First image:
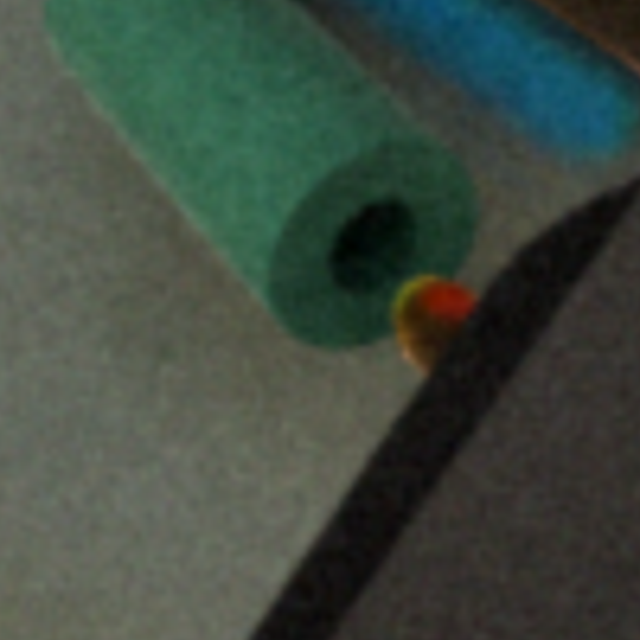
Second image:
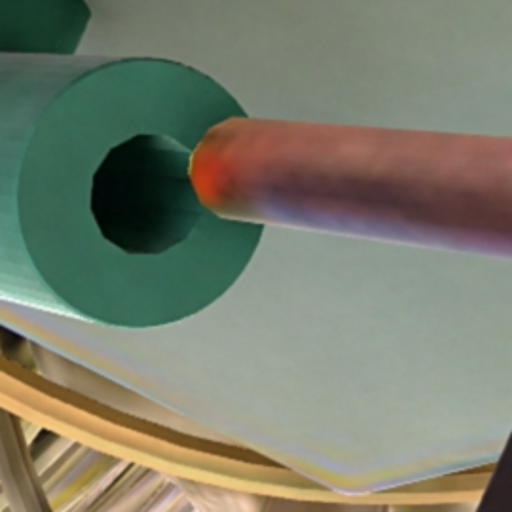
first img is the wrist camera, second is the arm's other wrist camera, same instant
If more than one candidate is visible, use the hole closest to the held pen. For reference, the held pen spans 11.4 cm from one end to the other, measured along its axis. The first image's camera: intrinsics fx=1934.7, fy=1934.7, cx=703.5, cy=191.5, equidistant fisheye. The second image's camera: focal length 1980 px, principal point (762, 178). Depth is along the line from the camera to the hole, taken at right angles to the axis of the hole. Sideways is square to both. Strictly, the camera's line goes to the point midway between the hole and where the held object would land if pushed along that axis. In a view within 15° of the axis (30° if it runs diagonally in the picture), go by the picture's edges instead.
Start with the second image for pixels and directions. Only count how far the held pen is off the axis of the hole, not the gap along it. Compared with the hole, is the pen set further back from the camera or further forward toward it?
Further back

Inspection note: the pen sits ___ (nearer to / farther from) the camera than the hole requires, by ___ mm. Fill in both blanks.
Farther from, 3.7 mm

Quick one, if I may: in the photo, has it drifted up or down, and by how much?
Up, 3.1 mm

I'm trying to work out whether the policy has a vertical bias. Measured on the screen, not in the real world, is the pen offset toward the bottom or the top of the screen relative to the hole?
Top

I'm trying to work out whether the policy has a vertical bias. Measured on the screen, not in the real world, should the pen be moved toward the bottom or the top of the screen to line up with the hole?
Bottom
